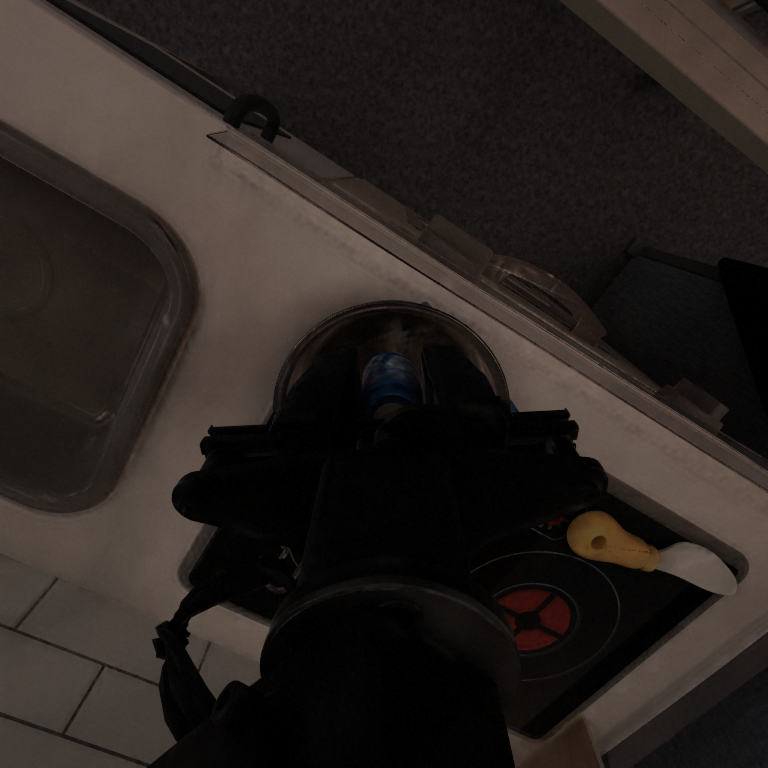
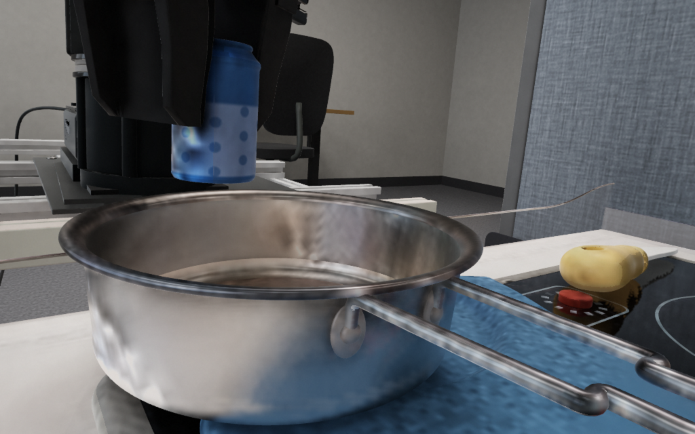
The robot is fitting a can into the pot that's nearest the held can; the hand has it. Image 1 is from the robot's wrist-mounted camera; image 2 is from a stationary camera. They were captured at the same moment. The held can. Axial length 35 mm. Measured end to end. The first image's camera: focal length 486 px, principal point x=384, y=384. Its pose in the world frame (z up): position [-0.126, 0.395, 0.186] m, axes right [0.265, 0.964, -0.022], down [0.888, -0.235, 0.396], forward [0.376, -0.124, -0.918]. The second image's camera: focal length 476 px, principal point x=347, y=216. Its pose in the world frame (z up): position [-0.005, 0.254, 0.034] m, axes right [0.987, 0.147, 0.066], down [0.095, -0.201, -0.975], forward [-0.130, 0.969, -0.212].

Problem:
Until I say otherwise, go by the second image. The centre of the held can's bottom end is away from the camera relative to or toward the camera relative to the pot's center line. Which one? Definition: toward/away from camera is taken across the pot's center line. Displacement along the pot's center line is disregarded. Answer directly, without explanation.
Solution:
away
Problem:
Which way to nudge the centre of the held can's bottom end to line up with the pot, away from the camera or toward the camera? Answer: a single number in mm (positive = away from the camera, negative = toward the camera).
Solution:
-12.4
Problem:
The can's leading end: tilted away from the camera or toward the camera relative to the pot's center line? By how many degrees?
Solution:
1 degree toward
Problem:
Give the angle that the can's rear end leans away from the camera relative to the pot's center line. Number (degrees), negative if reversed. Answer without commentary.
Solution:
1
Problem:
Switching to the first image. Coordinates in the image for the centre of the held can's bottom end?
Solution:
x=391, y=377
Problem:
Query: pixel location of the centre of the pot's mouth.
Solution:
x=390, y=417
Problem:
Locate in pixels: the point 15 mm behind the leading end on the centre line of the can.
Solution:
x=391, y=394
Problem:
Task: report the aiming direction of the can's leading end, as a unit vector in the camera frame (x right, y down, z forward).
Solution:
[0.01, -0.40, 0.92]
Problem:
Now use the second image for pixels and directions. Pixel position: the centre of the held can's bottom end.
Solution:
x=214, y=178
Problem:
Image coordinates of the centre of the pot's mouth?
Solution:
x=282, y=221
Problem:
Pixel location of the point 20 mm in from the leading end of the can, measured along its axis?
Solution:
x=216, y=101
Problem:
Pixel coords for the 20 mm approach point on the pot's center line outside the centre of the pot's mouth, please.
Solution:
x=285, y=142
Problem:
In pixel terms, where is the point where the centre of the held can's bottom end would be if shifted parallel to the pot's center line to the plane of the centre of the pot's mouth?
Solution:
x=214, y=209
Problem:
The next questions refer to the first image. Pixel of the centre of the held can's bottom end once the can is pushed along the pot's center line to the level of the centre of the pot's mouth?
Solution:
x=391, y=369
